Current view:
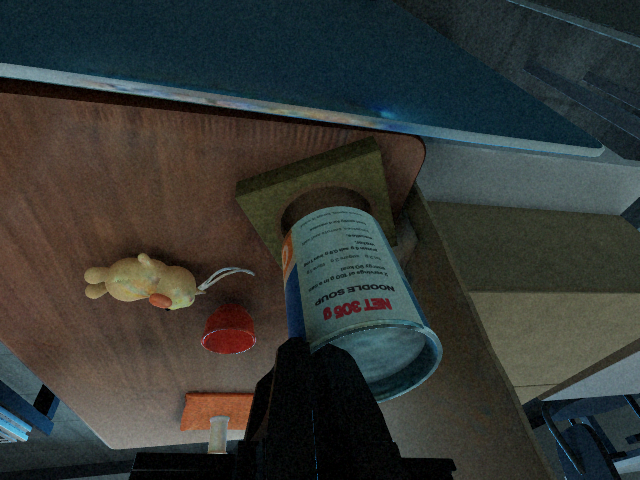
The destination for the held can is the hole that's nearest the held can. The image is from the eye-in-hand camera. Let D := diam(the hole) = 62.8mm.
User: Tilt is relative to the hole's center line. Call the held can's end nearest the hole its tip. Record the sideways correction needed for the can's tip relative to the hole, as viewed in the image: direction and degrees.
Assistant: Right, 2°
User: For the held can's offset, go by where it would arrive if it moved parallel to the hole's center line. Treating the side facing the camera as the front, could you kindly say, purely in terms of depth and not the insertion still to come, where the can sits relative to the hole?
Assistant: In front of it
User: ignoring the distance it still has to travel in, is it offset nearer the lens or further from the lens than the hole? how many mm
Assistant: nearer the lens, 5.7 mm
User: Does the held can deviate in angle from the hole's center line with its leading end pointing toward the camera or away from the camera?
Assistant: Away
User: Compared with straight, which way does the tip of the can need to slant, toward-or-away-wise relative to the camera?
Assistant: Toward the camera
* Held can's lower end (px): (333, 249)
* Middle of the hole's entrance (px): (327, 224)
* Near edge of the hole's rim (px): (319, 187)
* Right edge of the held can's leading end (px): (383, 237)
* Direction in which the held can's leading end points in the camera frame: [-0.15, -0.62, 0.77]
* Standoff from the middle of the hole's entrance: 28.6 mm
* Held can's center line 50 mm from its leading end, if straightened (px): (348, 323)
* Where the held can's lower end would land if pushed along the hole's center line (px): (326, 218)
